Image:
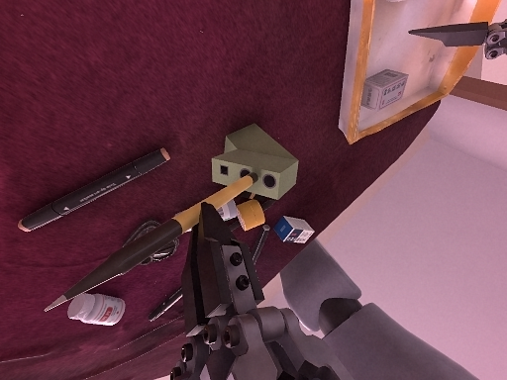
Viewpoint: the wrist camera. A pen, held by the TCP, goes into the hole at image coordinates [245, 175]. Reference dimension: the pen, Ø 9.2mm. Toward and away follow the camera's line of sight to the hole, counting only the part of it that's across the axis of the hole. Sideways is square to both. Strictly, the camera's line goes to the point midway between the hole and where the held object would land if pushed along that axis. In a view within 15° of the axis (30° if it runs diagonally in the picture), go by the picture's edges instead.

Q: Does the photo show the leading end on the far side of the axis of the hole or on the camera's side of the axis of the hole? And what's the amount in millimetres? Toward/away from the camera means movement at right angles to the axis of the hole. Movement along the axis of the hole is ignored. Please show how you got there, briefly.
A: Leading end at [253, 177], hole at [245, 175]
Gap along the axis ≈ 0.6 mm
Pushed straight in, it lands at [254, 177]
Its miss has a component of 6.7 px towards the camera
Scale that way ≈ 0.94 px/mm
Offset = 6.7 / 0.94 = 7.1 mm
=> Camera's side, 7.1 mm
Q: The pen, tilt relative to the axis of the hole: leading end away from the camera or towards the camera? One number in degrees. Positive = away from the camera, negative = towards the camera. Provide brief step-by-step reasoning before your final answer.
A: Leading end at [253, 177]
50 mm back along its center line: [222, 197]
If it were straight, that would be at [216, 198]
The difference has a component of 5.9 px towards the camera
At about 1.07 px/mm, that's 5.9 / 1.07 = 5.5 mm
Its back end leans asin(5.5 / 50) = 6° that way, so its leading end points away from the camera
=> 6
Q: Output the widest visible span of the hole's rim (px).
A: 12 px
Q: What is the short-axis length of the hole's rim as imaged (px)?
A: 10 px
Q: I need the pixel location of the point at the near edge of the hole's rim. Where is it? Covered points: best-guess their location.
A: [249, 173]
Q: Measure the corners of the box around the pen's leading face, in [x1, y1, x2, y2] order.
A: [248, 172, 258, 182]
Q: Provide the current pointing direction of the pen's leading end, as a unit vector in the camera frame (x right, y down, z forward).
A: [0.41, -0.31, 0.86]
